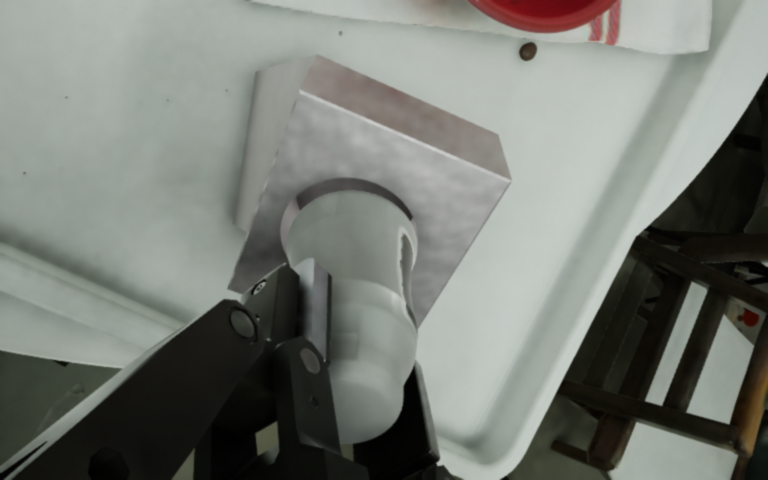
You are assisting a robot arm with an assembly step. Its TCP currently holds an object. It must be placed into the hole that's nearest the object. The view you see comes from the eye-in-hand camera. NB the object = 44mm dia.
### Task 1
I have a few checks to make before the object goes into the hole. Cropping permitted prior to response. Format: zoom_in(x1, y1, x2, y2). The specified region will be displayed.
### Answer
zoom_in(190, 90, 530, 430)
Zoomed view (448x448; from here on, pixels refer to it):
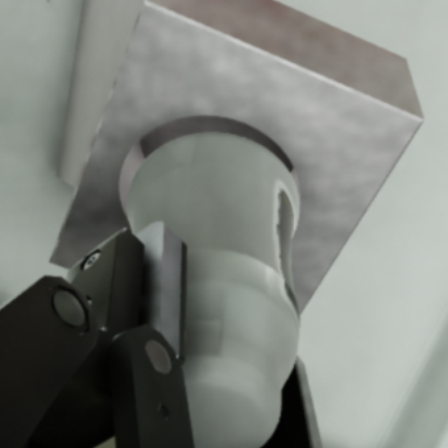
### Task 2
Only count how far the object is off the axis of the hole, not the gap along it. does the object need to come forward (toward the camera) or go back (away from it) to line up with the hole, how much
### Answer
back, 1.1 mm
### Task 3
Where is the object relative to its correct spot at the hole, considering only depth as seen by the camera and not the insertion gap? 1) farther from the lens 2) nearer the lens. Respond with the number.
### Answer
2
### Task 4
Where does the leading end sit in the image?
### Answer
(213,205)
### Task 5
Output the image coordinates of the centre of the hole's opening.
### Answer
(209,196)
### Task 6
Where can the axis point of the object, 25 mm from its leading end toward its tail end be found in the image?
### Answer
(210,266)
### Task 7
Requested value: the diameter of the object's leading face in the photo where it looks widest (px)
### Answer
171
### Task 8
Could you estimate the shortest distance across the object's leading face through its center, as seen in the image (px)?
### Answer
141
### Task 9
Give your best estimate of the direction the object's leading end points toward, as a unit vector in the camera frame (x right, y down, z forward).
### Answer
[-0.02, -0.55, 0.83]
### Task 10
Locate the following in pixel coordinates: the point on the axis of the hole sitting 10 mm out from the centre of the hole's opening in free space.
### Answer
(205,218)
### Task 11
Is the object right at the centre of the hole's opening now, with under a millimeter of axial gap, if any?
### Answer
No
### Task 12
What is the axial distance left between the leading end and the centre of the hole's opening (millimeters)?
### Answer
5.5
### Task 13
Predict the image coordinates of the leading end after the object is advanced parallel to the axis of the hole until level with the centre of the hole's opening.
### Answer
(215,194)
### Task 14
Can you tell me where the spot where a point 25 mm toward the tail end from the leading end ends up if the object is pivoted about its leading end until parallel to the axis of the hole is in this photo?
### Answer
(203,266)
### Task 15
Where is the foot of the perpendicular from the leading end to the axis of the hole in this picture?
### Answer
(207,208)
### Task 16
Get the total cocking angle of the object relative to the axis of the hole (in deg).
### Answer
3.7
